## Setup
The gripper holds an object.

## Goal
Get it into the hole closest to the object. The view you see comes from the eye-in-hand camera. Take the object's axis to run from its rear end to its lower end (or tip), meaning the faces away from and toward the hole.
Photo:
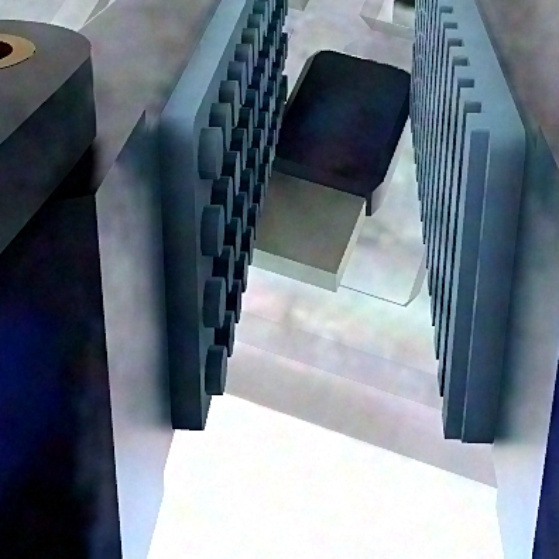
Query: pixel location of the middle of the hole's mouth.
(379, 159)

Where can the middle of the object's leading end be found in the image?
(329, 179)

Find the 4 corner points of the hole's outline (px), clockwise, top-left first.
(349, 36), (491, 74), (414, 307), (253, 255)

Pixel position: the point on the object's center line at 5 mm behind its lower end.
(329, 156)

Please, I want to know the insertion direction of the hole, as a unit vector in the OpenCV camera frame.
[0.00, 0.56, 0.83]

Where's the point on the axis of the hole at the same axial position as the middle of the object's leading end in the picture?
(379, 154)

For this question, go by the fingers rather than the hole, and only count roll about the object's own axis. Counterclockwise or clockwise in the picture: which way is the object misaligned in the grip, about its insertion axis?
clockwise

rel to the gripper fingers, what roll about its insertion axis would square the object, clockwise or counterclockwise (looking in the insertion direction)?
counterclockwise

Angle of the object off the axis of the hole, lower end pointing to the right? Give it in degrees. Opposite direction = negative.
0

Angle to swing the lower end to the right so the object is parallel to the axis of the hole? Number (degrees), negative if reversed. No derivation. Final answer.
0

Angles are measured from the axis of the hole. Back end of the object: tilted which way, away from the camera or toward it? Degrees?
Away from the camera, 2°

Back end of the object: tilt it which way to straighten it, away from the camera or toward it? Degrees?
Toward the camera, 2°

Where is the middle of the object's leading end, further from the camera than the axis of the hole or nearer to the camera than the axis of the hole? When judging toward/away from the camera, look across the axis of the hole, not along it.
Nearer

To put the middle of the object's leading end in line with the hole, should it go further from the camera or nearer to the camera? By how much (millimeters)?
Further, 4 mm

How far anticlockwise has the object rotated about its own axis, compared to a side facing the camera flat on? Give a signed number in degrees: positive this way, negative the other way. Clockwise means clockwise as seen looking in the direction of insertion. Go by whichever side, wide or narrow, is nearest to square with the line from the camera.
-21
